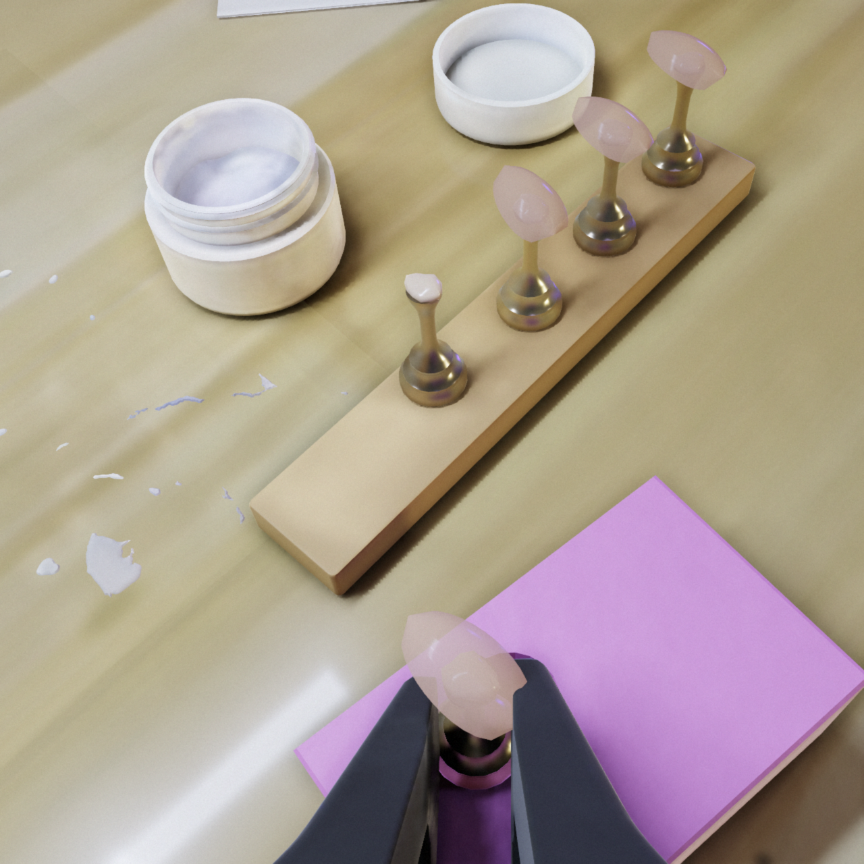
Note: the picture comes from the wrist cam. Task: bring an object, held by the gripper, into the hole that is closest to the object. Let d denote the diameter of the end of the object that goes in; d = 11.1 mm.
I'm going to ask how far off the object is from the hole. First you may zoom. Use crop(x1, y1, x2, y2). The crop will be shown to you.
crop(330, 544, 650, 864)
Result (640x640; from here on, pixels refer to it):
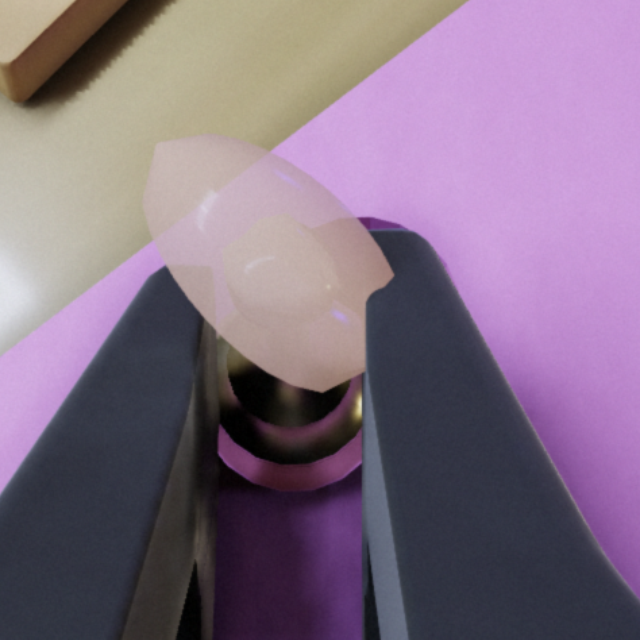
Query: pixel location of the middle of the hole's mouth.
[361, 312]
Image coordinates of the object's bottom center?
[293, 393]
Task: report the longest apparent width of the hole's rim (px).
201 px
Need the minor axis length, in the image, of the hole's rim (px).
193 px
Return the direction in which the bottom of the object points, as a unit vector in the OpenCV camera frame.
[0.06, 0.52, 0.85]
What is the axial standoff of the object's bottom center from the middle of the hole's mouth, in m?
0.0003 m
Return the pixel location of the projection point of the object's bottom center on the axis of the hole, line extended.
[361, 310]
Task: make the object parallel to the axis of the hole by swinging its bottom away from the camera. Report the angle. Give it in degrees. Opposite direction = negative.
-1
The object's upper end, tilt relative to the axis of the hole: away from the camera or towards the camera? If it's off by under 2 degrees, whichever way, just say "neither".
neither
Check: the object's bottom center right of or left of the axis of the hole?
Left
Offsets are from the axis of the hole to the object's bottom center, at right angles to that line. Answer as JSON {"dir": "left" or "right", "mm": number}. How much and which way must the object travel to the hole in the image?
{"dir": "right", "mm": 4.3}
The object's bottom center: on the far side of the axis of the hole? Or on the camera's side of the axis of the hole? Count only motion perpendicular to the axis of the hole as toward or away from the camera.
Camera's side
